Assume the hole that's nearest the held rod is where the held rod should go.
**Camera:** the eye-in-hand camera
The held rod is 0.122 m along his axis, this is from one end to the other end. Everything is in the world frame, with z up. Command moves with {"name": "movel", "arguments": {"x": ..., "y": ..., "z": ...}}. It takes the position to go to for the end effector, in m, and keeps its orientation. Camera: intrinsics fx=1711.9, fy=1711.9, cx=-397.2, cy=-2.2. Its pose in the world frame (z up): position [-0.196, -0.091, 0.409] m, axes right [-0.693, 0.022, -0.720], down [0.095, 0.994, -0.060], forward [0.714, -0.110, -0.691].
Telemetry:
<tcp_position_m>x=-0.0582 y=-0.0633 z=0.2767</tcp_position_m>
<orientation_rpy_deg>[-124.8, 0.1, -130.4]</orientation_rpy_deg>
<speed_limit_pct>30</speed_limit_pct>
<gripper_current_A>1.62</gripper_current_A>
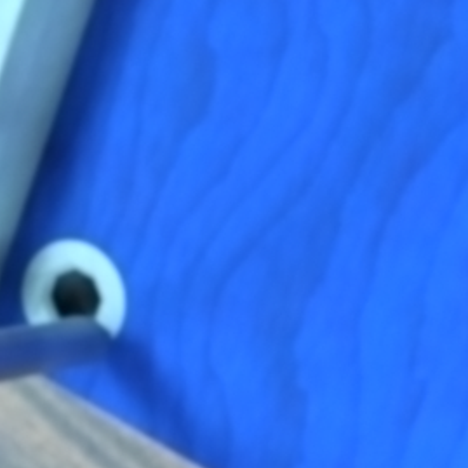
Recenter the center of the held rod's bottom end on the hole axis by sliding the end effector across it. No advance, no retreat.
{"name": "movel", "arguments": {"x": -0.0523, "y": -0.0689, "z": 0.2767}}
